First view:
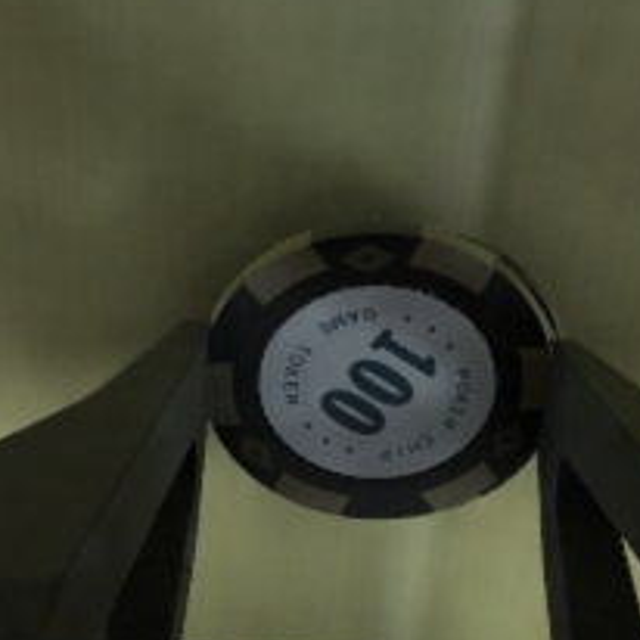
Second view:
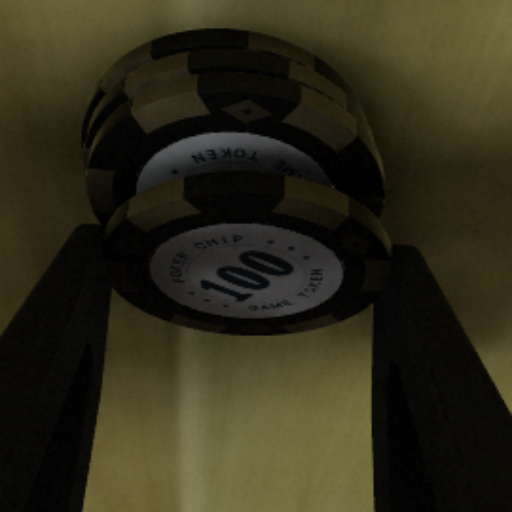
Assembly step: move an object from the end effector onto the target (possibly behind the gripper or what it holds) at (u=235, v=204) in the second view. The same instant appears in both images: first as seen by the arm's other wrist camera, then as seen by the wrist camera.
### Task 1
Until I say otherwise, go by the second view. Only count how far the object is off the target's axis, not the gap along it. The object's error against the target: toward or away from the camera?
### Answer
Away

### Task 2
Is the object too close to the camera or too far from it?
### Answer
Too far

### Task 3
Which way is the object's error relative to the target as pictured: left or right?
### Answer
Right

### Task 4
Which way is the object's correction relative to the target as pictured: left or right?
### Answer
Left

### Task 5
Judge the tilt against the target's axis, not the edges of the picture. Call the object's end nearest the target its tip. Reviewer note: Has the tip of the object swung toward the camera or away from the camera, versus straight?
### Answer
The tip has swung 5° toward the camera.
